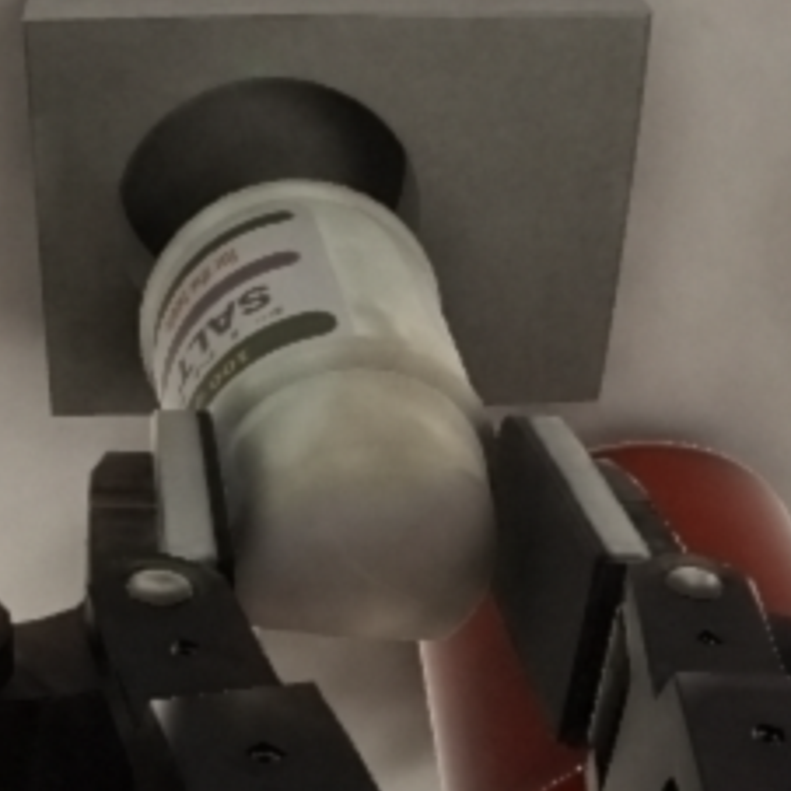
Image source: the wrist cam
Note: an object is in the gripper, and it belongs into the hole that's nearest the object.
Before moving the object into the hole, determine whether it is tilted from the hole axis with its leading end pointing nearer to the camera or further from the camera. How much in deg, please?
8° further
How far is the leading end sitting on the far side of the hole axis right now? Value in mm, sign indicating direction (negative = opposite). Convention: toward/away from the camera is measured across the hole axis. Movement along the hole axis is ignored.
14
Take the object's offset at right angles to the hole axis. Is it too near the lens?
No
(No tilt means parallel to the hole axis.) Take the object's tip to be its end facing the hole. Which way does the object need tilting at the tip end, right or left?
Right
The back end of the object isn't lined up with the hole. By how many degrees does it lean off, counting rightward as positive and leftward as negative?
+5°
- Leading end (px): (289, 320)
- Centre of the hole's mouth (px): (268, 219)
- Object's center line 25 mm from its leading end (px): (316, 396)
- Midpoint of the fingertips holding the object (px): (341, 494)
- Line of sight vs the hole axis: 29°
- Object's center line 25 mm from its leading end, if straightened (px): (302, 420)
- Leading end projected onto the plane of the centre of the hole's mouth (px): (286, 299)
